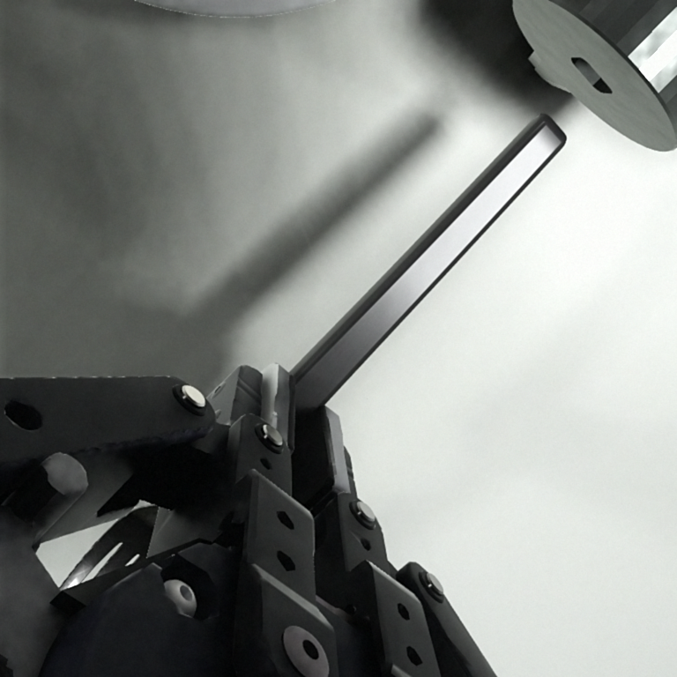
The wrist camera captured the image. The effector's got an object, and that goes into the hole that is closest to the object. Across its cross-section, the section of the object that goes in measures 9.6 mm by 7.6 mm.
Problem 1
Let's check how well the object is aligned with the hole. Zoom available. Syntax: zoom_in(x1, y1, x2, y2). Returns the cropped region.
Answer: zoom_in(447, 0, 677, 230)
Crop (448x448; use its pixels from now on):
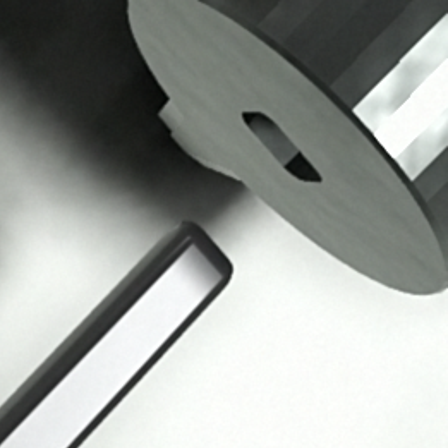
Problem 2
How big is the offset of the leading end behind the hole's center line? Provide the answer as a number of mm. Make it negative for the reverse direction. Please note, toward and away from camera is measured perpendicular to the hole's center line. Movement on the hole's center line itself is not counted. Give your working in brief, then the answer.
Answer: Leading end at (212, 242), hole at (280, 147)
Gap along the axis ≈ 13.2 mm
Pushed straight in, it lands at (295, 157)
Its miss has a component of 2.6 px toward the viewer
Scale that way ≈ 2.36 px/mm
Offset = 2.6 / 2.36 = 1.1 mm
Answer: -1.1
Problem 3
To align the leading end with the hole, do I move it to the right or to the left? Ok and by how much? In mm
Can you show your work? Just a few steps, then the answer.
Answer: Leading end at (212, 242), hole at (280, 147)
Gap along the axis ≈ 13.2 mm
Pushed straight in, it lands at (295, 157)
Its miss has a component of 17.4 px to the right
Scale that way ≈ 8.45 px/mm
Offset = 17.4 / 8.45 = 2.1 mm
Answer: 2.1 mm left
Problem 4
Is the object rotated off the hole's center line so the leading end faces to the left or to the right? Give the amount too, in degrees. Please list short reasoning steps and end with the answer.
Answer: Leading end at (212, 242)
30 mm back along its center line: (37, 427)
If it were straight, that would be at (33, 426)
The difference has a component of 3.1 px to the right
At about 8.15 px/mm, that's 3.1 / 8.15 = 0.4 mm
Its rear end leans asin(0.4 / 30) = 1° that way, so its leading end points to the left
Answer: 1° left
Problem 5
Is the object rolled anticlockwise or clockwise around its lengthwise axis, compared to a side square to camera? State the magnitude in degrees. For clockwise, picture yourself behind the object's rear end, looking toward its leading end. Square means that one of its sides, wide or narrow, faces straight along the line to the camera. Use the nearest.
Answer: 17° clockwise
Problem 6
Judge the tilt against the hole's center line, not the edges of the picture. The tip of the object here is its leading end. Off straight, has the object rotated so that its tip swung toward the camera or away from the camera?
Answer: Away from the camera
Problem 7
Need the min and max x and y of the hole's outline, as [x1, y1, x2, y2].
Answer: [241, 111, 322, 182]
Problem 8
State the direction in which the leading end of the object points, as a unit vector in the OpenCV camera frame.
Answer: [0.68, -0.72, -0.09]
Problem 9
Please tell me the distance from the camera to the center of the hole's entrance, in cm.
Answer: 19.3 cm
